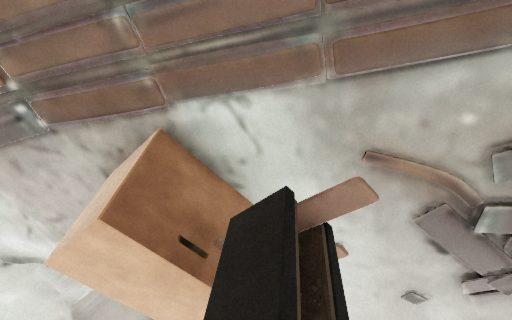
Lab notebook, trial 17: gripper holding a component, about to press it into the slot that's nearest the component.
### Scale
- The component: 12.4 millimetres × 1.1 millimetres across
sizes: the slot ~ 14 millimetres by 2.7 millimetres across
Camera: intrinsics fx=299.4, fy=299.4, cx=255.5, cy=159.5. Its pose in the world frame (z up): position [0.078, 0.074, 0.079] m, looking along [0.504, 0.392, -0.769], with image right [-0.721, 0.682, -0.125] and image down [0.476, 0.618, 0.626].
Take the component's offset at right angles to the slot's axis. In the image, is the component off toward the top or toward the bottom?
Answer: Bottom
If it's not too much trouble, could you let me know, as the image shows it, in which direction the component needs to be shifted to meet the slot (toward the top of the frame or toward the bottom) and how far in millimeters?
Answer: Toward the top of the frame, 6.3 mm
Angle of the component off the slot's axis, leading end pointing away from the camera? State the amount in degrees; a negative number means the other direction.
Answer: +2
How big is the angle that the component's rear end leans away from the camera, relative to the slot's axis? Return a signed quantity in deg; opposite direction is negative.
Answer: -2
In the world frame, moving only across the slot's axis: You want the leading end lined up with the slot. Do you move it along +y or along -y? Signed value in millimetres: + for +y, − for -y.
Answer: -9.3
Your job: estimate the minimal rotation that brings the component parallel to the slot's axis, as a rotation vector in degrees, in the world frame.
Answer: [0, -3, 1]
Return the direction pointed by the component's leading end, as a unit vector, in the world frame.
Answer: [1.00, -0.01, -0.05]
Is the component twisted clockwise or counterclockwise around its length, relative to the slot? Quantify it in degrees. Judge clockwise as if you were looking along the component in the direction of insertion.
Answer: counterclockwise, 1 degree
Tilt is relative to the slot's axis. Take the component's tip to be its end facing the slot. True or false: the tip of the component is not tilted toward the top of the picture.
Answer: False
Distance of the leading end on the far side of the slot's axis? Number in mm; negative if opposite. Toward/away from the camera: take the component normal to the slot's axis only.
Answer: +7.0
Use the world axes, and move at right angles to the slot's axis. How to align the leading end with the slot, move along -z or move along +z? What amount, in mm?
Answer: +z, 1.4 mm
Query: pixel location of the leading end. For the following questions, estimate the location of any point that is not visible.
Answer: (221, 251)
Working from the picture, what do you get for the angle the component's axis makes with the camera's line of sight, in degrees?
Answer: 44 degrees
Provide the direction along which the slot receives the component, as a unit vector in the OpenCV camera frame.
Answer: [-0.72, 0.48, 0.50]
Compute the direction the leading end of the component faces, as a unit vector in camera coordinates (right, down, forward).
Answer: [-0.72, 0.44, 0.54]
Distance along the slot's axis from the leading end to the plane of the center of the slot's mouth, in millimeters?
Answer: 6.4 mm
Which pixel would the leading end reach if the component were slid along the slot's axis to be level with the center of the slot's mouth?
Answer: (211, 255)
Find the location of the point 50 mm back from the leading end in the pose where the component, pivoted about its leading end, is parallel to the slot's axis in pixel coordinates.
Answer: (324, 200)
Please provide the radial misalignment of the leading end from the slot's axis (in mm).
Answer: 9.4 mm
